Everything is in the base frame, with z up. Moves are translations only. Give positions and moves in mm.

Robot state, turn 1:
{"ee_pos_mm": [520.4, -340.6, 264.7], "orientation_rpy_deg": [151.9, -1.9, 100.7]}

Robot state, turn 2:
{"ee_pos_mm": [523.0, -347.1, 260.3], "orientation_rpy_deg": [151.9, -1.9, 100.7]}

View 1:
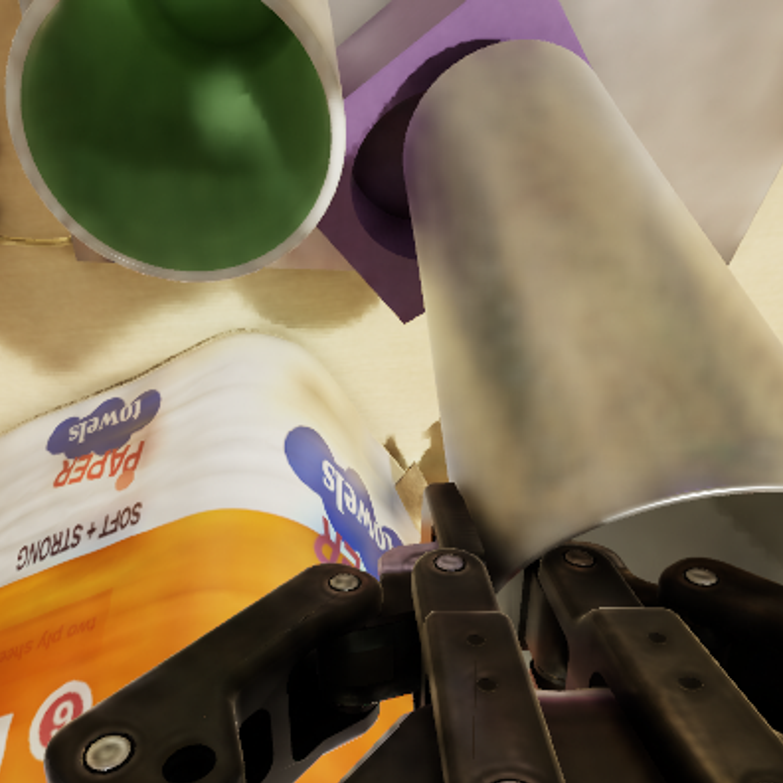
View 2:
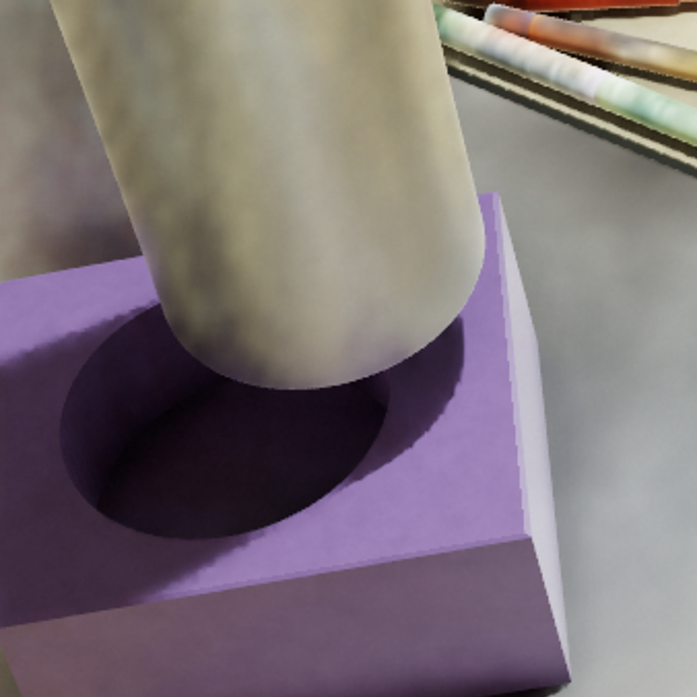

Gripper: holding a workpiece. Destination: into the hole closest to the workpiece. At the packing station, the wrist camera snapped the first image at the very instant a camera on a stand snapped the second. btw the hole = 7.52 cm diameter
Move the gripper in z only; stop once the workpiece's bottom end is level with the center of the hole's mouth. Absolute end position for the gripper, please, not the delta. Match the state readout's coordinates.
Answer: [523.0, -347.1, 235.3]

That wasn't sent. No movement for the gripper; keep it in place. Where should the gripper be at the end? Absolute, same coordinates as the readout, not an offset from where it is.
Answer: [523.0, -347.1, 260.3]
